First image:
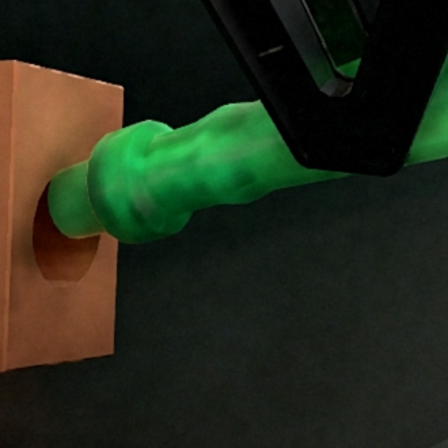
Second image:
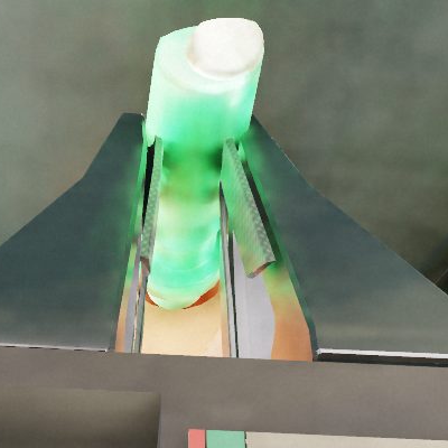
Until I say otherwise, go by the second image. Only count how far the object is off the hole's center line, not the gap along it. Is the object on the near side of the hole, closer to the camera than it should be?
Yes
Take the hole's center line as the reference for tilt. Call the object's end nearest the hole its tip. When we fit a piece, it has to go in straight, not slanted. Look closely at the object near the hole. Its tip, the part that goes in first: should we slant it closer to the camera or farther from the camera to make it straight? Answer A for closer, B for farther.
A
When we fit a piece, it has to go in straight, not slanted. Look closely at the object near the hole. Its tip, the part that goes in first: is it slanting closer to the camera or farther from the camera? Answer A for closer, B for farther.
B
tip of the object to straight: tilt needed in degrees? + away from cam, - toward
-16°
